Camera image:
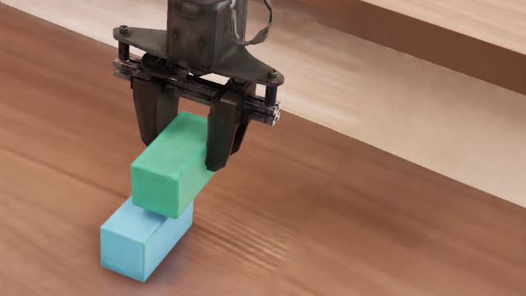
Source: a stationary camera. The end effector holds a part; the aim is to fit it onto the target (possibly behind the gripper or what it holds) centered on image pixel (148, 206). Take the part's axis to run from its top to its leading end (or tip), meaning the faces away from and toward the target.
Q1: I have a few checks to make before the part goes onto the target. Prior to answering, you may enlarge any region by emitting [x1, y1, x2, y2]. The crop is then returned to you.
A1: [20, 16, 300, 296]
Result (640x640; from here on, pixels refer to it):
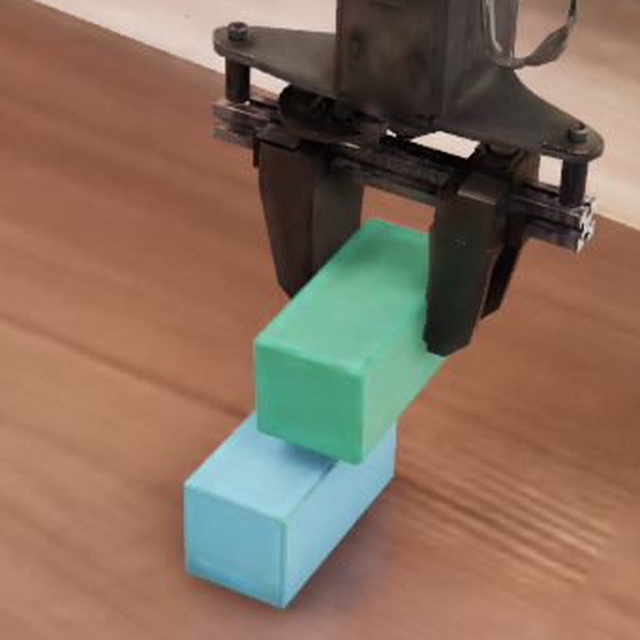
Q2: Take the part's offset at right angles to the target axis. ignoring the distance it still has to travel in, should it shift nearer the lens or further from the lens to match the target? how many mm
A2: nearer the lens, 11.5 mm
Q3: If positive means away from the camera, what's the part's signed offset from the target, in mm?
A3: +11.5 mm
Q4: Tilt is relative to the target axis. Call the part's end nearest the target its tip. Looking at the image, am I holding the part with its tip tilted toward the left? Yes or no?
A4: No
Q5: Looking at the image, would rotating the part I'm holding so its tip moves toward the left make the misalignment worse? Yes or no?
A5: No
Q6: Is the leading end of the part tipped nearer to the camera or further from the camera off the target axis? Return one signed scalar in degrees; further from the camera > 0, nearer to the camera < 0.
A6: 1.8
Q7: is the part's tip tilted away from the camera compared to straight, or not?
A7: yes
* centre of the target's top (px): (294, 435)
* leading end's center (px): (364, 382)
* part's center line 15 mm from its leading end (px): (365, 335)
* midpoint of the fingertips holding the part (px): (389, 311)
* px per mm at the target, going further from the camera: 2.5
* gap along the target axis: 8.6 mm
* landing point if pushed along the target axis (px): (363, 409)
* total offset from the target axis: 20.5 mm
